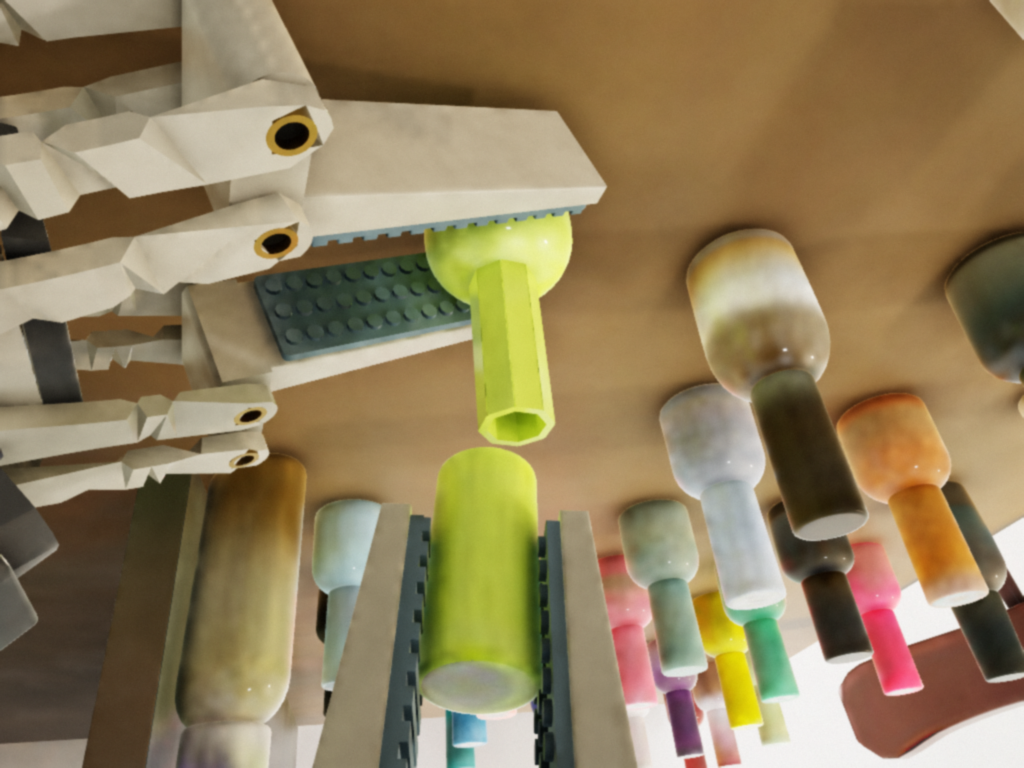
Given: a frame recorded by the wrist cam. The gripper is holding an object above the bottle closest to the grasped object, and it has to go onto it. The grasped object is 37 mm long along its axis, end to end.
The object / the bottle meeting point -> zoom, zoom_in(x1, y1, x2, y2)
zoom_in(350, 330, 760, 740)
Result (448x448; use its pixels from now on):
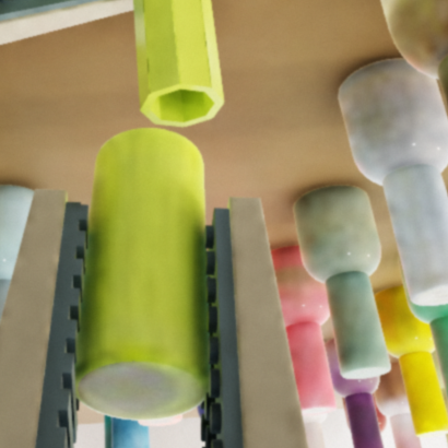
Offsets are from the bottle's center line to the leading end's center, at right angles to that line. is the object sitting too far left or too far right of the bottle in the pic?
too far left
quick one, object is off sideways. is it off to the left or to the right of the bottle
to the left
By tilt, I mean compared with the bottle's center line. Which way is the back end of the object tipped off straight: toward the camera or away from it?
The back end is tipped toward the camera.
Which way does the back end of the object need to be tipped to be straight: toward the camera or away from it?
The back end needs to be tipped away from the camera.
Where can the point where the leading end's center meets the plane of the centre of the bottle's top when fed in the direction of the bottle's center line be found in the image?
(147, 129)
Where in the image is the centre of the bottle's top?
(182, 106)
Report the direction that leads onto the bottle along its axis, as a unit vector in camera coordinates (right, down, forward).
[-0.09, -0.82, 0.57]
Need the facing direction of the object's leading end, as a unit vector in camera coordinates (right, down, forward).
[0.01, -0.67, 0.74]
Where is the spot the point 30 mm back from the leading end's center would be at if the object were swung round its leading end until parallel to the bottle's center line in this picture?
(164, 360)
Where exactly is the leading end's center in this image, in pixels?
(149, 161)
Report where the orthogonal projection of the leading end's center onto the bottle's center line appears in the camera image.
(185, 139)
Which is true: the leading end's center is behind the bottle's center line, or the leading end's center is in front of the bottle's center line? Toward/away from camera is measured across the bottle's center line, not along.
behind
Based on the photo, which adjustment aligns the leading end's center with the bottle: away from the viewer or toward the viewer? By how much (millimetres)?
toward, 6 mm
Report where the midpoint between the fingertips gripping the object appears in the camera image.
(145, 256)
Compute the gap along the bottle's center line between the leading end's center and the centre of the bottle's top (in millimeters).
6 mm
